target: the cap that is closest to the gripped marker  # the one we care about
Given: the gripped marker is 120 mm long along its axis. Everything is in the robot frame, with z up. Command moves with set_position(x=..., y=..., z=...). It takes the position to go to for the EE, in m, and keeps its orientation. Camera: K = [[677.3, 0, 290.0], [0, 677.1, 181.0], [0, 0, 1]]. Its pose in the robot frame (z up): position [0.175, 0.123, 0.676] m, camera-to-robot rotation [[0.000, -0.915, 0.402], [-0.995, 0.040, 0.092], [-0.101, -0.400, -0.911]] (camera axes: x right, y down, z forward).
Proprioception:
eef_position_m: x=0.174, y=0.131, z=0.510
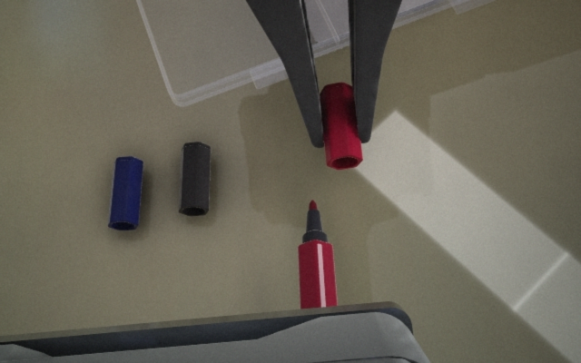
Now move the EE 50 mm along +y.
set_position(x=0.174, y=0.181, z=0.510)
